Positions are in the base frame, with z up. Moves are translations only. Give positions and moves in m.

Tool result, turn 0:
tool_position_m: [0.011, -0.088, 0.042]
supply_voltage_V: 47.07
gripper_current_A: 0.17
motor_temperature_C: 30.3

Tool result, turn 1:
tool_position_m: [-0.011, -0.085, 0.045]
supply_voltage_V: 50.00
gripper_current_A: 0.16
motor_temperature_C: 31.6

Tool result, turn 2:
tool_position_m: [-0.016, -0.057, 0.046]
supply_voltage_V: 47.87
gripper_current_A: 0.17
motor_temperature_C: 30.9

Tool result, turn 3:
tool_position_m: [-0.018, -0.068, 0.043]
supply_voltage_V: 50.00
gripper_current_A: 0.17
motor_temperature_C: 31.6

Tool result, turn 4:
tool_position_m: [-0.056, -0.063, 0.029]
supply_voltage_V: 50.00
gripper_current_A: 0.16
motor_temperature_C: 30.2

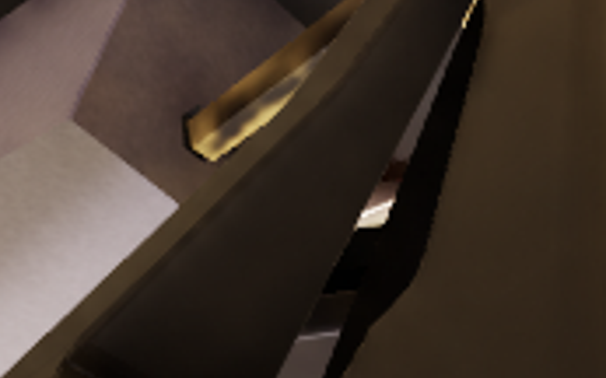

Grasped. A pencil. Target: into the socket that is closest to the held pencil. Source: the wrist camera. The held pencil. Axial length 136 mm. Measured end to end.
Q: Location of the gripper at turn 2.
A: [-0.016, -0.057, 0.046]
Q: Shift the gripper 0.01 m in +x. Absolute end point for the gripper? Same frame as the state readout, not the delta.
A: [-0.046, -0.063, 0.029]
